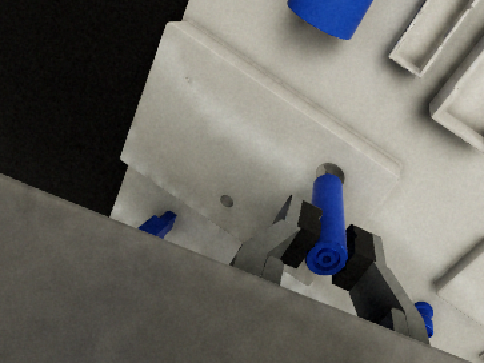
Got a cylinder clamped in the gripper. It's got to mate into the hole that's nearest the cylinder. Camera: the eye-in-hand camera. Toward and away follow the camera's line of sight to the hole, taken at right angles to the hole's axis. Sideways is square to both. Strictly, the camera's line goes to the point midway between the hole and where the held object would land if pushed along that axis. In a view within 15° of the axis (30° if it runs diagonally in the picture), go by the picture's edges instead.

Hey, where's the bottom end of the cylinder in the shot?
[327, 186]

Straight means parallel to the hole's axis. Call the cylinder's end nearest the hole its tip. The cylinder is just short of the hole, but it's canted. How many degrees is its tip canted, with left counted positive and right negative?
+14°

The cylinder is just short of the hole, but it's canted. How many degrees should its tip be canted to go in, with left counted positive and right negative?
-14°

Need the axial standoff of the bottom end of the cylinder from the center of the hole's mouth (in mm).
5 mm

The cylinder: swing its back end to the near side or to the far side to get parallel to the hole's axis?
far side

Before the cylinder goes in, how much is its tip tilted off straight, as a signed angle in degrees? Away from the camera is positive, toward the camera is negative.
+9°

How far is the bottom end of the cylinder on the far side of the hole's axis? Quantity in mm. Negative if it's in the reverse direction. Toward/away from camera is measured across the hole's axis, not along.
+3

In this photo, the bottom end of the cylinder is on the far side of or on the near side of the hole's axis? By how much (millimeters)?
far side, 3 mm

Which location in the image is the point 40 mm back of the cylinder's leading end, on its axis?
[326, 241]

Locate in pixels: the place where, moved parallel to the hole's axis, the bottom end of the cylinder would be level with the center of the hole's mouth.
[330, 181]

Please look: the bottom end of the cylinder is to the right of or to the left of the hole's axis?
right

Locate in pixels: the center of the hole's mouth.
[329, 176]
